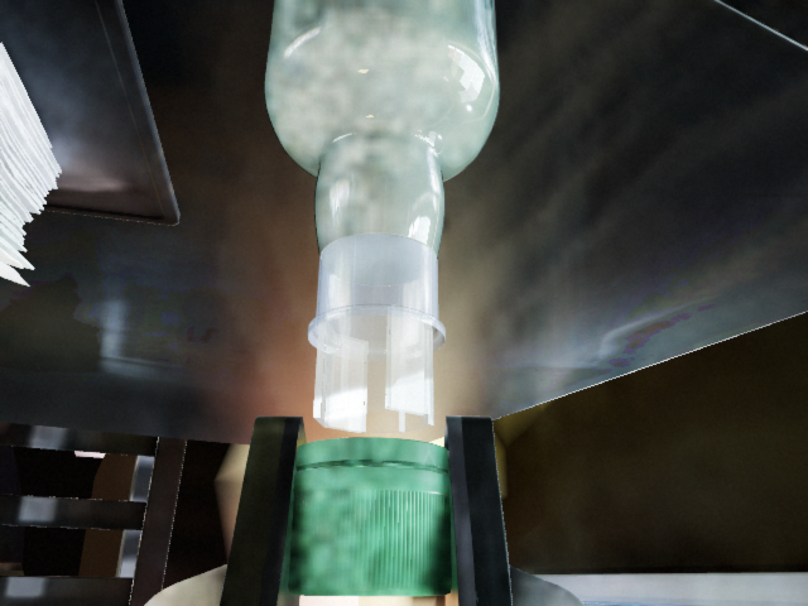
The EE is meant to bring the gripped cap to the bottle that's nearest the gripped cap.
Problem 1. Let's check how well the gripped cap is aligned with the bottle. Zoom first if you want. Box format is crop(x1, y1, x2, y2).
crop(210, 306, 510, 606)
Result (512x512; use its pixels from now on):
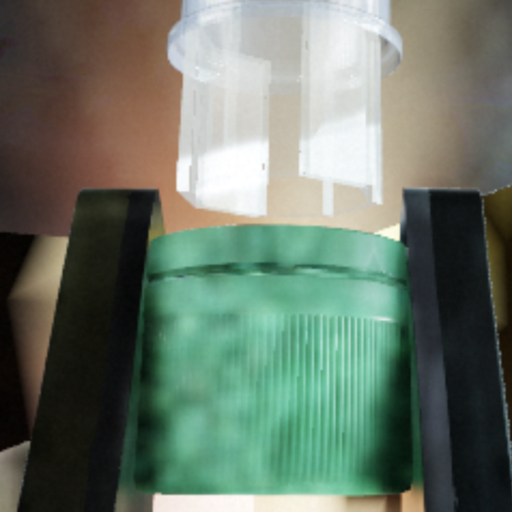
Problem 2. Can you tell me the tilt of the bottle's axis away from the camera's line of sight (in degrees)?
78
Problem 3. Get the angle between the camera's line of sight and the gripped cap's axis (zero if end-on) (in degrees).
80
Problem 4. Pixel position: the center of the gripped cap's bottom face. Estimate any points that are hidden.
[277, 250]
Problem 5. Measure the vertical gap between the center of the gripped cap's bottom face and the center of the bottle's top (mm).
5.7
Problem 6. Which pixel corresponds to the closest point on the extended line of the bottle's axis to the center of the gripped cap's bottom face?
[280, 255]
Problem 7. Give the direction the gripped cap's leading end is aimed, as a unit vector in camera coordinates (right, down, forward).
[0.00, -0.92, 0.39]
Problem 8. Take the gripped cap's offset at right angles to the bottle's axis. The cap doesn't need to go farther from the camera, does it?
Yes, it does.
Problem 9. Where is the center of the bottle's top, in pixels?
[281, 197]
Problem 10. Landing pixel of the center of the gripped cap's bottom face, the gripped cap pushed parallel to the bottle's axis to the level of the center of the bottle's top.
[279, 191]
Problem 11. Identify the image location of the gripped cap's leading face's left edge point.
[144, 248]
